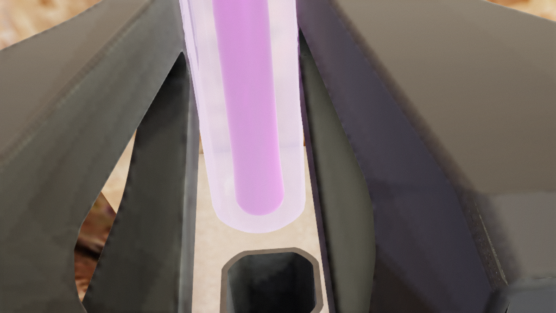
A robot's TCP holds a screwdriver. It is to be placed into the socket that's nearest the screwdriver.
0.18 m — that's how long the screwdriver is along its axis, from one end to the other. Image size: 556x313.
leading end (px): [261, 208]
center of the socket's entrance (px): [270, 286]
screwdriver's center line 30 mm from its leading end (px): [246, 66]
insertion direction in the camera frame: [0.07, 0.77, 0.63]
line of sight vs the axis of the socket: 39°
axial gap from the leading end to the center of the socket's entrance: 16.3 mm
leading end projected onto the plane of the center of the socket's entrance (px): [268, 267]
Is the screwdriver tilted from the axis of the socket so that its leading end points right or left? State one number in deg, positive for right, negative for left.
-1
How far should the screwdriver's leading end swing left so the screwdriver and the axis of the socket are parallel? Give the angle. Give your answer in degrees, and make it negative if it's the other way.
-1
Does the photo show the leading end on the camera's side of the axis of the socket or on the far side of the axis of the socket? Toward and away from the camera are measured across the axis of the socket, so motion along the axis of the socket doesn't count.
far side
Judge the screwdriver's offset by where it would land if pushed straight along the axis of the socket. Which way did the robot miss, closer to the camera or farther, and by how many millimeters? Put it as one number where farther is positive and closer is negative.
+4.9 mm
